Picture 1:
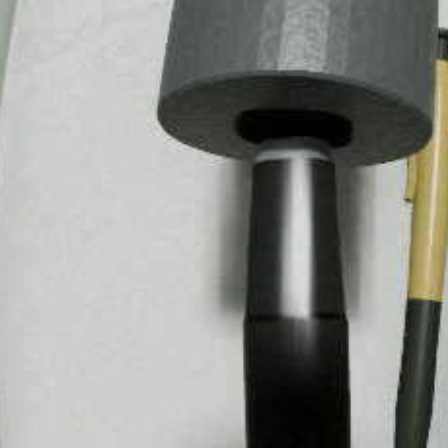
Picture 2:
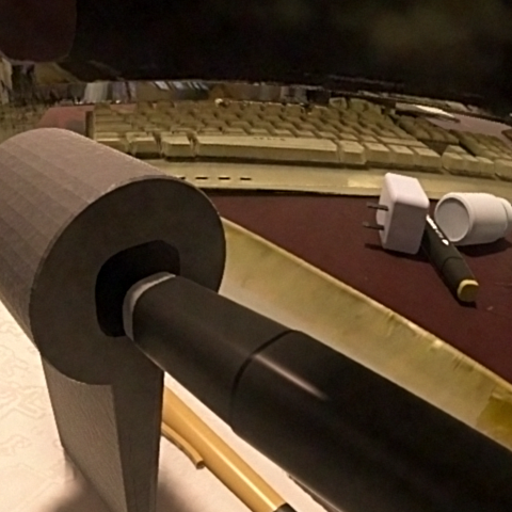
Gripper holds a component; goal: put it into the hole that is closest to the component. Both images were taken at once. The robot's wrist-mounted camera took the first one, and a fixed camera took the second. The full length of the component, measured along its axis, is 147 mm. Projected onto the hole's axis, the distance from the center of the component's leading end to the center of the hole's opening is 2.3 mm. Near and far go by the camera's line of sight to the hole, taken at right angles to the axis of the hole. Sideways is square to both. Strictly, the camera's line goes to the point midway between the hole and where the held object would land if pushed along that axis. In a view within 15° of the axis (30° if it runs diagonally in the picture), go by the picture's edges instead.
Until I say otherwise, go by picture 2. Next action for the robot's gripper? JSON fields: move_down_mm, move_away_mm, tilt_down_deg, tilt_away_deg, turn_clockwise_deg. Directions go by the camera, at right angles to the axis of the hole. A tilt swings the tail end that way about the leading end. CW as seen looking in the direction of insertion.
{"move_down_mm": -1.0, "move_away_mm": -1.3, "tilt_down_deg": 5, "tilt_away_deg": -3, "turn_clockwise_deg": 0}
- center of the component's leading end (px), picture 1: (293, 148)
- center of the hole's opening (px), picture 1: (294, 130)
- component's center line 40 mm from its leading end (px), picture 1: (299, 422)
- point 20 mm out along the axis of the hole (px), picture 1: (282, 264)
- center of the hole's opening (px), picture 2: (139, 289)
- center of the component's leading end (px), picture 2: (147, 304)
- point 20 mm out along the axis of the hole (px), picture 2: (218, 352)
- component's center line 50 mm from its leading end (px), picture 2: (423, 481)
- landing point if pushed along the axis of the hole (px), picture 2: (139, 297)
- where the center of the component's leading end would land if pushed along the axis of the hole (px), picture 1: (294, 134)
